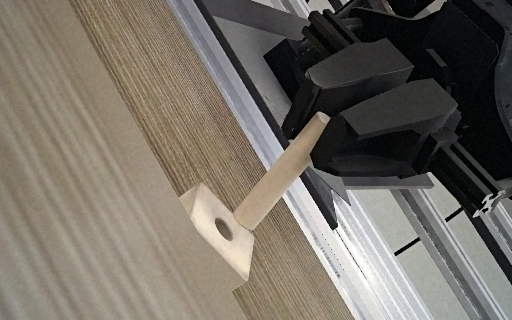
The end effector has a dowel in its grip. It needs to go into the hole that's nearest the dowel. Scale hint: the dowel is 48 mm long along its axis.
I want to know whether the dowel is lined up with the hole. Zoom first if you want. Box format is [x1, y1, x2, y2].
[180, 100, 350, 270]
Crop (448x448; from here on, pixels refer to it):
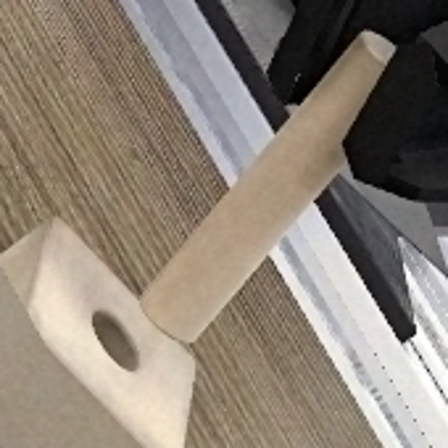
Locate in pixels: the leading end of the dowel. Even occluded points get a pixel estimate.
(165, 320)
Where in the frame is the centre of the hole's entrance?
(117, 339)
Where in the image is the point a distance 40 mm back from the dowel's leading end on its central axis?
(354, 97)
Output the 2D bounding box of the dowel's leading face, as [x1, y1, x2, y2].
[137, 295, 193, 345]
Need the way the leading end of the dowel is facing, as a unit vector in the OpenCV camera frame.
[-0.61, 0.73, 0.32]
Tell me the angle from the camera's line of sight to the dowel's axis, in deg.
68°
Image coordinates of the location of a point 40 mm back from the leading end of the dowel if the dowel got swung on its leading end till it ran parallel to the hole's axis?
(400, 151)
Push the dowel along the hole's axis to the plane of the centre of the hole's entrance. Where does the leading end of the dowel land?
(120, 352)
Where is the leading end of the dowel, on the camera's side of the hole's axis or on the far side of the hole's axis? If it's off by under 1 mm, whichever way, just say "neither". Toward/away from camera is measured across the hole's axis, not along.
Camera's side
